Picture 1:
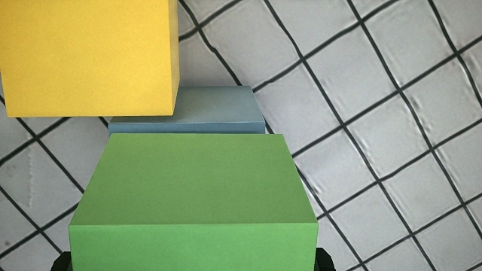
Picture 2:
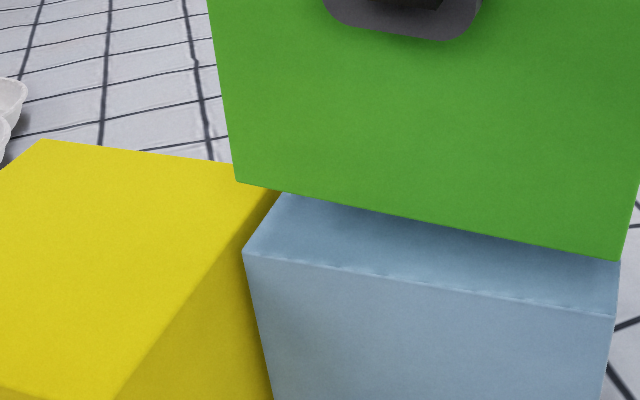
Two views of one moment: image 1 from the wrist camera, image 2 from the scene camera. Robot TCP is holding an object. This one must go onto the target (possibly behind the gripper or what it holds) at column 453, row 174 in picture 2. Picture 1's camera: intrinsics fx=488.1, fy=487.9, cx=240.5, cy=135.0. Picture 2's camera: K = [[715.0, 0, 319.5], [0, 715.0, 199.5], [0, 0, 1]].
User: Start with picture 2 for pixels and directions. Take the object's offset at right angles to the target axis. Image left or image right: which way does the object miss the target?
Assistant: Image right
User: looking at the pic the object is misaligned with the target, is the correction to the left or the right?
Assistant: to the left
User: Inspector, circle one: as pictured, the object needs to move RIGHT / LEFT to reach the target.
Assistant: Left
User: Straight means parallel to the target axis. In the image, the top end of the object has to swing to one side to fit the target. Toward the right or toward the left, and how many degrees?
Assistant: Toward the left, 2.7°
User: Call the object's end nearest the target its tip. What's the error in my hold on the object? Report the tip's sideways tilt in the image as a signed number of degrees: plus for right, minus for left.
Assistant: -2.7°
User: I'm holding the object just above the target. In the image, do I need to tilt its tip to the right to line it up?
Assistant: Yes
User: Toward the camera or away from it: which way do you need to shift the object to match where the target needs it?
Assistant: Toward
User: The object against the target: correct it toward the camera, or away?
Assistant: toward the camera
